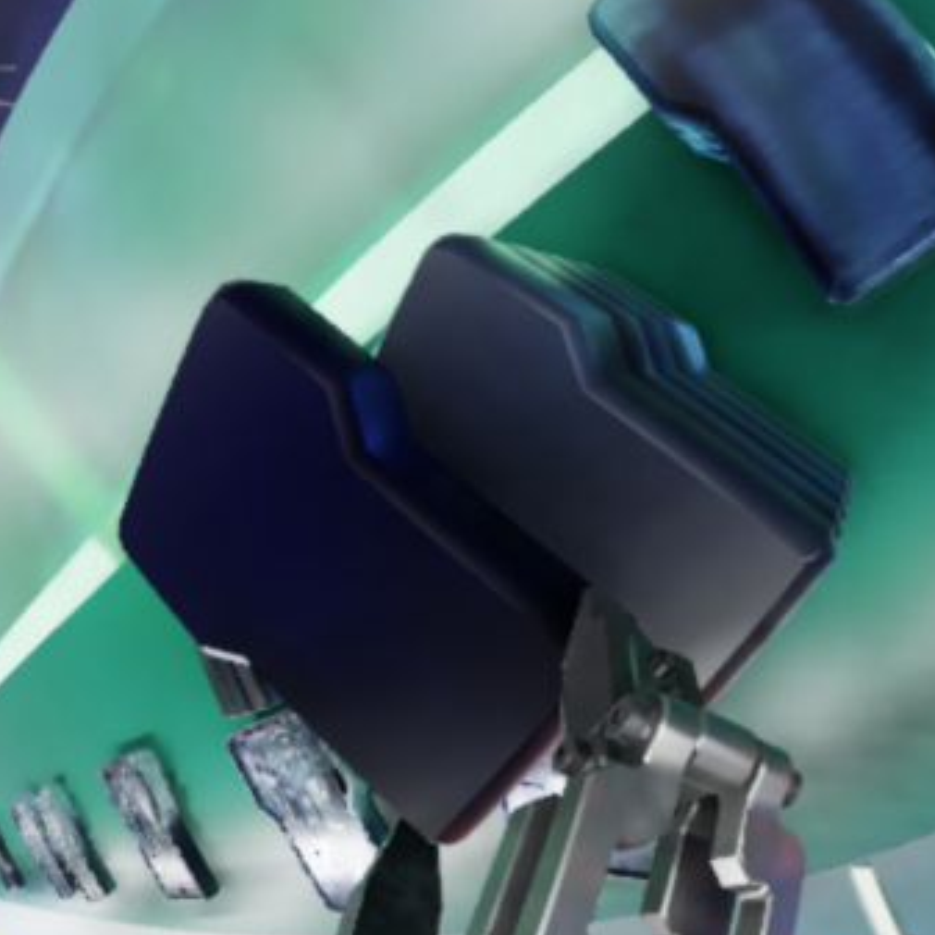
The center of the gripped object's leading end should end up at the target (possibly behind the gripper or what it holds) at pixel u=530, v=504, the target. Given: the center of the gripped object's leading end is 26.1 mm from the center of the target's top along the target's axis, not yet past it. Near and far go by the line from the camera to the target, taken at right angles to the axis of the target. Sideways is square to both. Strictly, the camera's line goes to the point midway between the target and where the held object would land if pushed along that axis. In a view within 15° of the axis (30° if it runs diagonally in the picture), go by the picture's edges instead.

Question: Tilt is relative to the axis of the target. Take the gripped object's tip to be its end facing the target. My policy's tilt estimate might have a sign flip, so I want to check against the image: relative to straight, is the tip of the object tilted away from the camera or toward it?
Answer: The tip is tilted away from the camera.

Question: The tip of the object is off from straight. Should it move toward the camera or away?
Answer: toward

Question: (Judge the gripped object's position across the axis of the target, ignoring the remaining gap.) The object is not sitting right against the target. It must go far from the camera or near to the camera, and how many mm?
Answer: Near to the camera, by 42.8 mm.

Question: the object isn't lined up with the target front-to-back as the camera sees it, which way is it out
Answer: back, away from the camera

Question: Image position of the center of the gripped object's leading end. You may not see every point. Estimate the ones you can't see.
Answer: (355, 561)

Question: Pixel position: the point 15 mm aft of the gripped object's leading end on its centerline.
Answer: (321, 573)

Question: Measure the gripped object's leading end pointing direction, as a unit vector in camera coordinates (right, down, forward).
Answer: [0.45, -0.02, 0.89]

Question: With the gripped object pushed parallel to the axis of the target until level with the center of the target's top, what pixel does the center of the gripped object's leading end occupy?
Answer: (412, 541)

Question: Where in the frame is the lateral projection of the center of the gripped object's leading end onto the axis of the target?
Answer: (479, 524)
